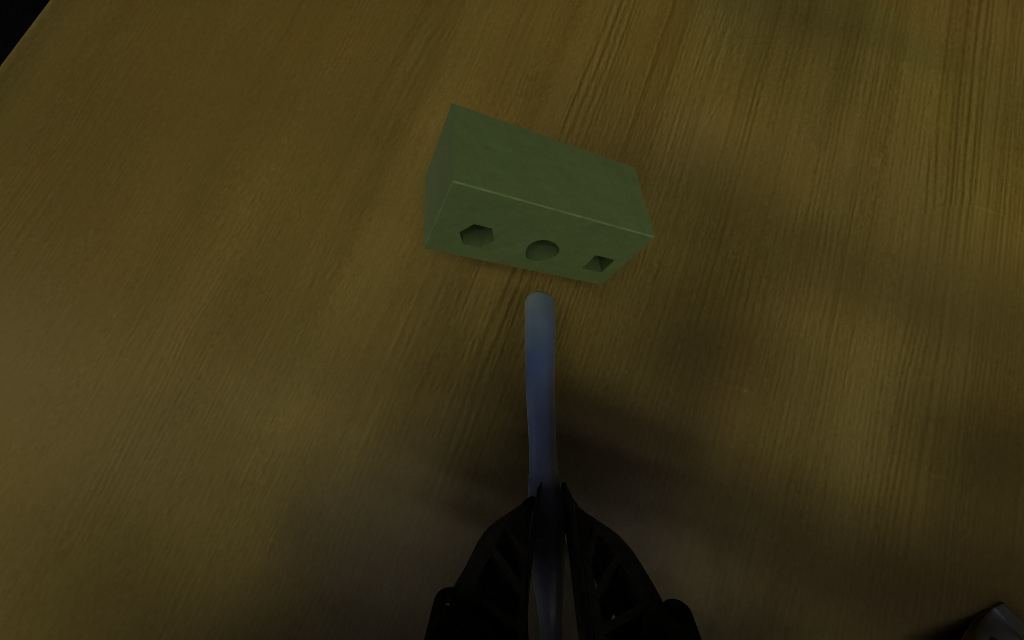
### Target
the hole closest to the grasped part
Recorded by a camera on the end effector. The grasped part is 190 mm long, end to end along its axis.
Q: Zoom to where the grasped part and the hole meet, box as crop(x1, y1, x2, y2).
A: crop(460, 170, 680, 390)
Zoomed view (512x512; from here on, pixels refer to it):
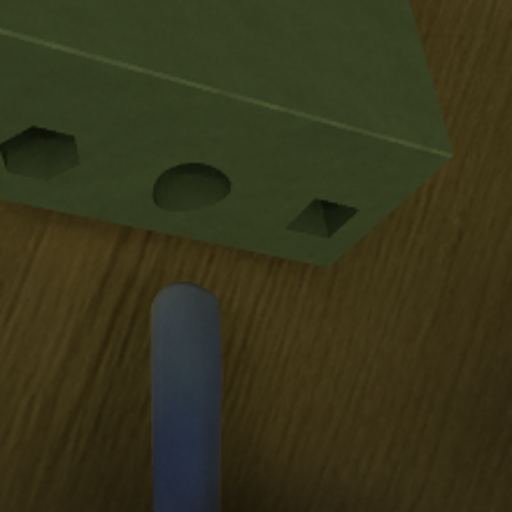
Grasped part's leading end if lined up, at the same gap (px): (200, 265)
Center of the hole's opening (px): (190, 188)
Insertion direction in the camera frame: [-0.07, -0.88, 0.47]
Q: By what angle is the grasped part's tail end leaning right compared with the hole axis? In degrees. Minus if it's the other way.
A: -5
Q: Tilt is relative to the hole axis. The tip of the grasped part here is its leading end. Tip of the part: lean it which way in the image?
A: Left
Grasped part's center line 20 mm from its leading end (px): (185, 377)
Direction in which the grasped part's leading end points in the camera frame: [0.01, -0.89, 0.45]
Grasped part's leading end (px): (183, 292)
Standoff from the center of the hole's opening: 19.5 mm
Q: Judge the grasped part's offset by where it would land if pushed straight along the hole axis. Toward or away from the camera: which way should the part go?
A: Toward the camera
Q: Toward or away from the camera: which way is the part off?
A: Away from the camera
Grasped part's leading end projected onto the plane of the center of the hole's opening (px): (174, 217)
